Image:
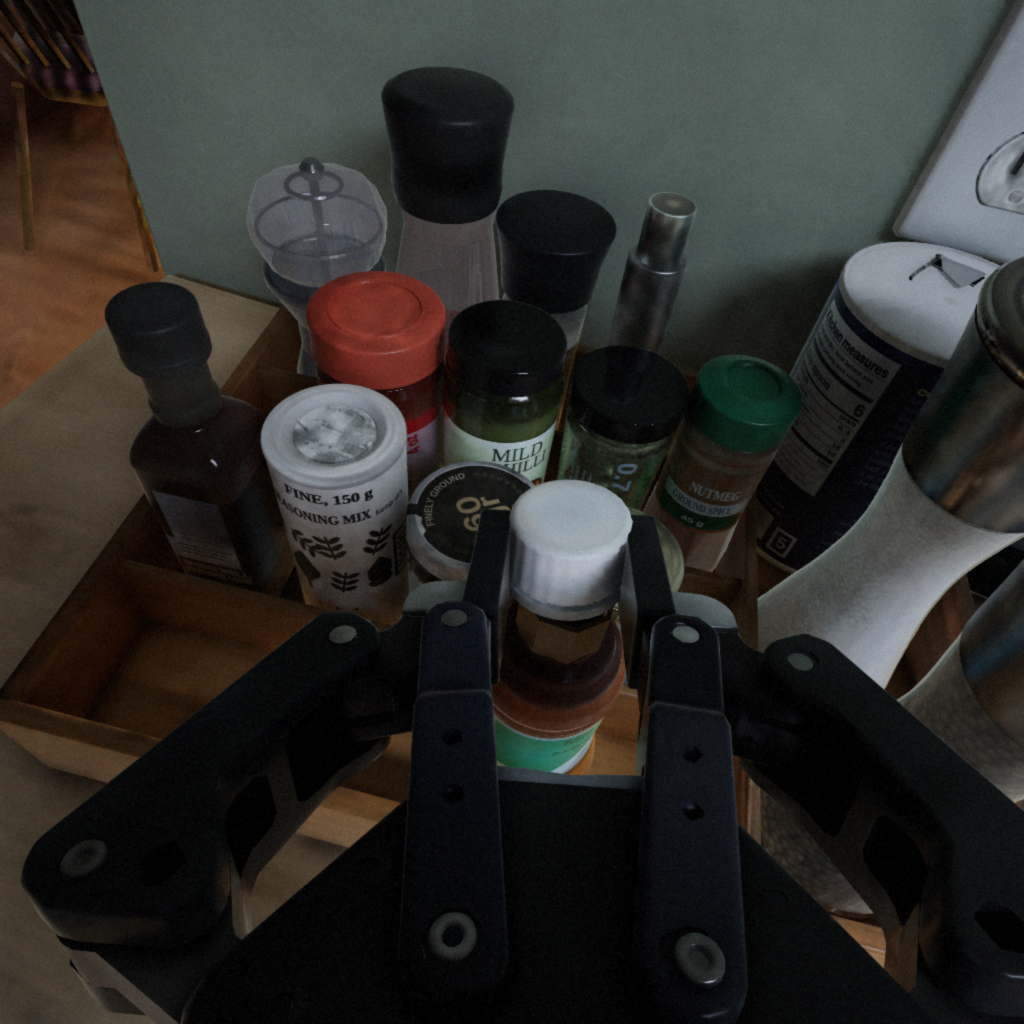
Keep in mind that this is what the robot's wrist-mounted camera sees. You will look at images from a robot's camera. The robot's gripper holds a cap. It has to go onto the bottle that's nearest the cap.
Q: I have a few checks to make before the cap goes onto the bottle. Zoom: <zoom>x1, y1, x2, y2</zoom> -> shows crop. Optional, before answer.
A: <zoom>450, 480, 690, 720</zoom>
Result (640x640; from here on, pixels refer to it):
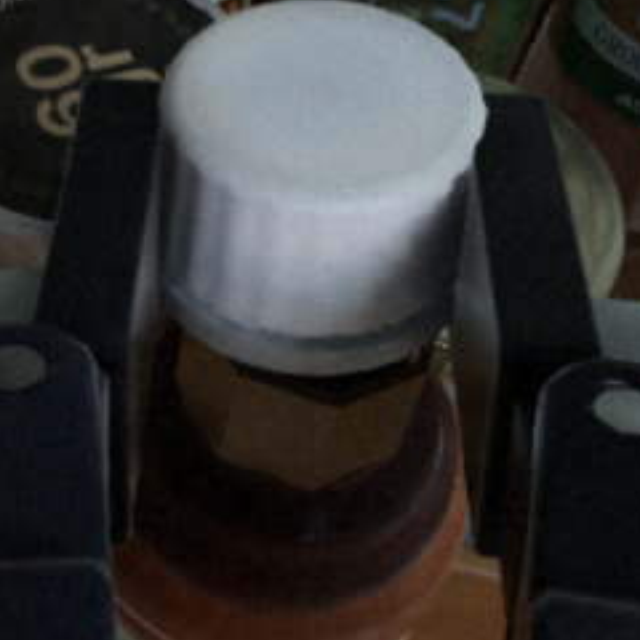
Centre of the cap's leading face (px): (308, 251)
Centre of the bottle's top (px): (321, 289)
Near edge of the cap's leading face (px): (269, 372)
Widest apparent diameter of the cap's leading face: 329 px
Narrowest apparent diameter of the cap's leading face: 234 px
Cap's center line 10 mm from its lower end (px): (315, 171)
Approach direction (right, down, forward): [-0.09, 0.62, 0.78]
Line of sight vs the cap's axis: 45°
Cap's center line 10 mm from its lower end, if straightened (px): (325, 188)
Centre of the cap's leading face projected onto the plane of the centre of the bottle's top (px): (299, 285)
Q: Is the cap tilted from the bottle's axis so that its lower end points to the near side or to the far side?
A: Near side
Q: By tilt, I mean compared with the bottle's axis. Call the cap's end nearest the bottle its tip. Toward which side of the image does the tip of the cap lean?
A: Right
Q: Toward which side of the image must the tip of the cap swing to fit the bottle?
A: Left
